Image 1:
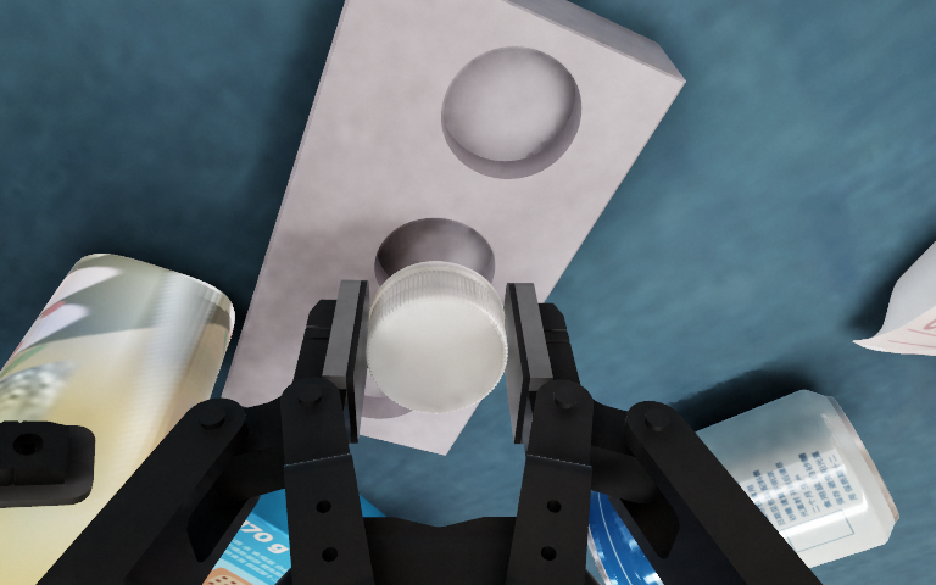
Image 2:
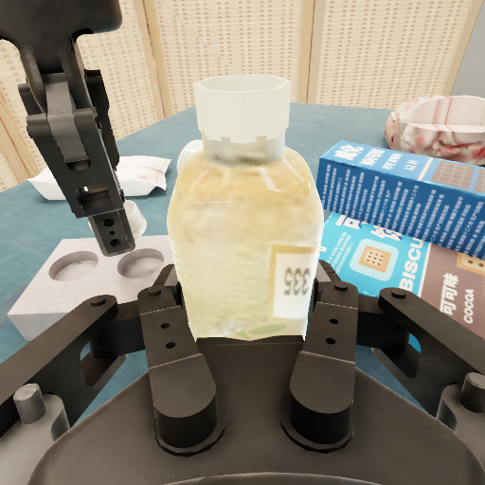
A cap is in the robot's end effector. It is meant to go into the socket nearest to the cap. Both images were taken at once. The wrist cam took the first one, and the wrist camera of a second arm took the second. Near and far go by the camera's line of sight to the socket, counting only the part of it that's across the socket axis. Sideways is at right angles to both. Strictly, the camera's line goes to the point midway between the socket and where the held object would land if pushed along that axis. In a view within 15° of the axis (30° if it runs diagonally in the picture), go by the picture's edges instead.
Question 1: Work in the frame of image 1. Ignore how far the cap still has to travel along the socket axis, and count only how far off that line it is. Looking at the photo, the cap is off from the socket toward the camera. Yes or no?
Yes

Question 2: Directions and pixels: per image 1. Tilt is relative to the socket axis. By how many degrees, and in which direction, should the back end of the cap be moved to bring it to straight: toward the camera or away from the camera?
11°, away from the camera
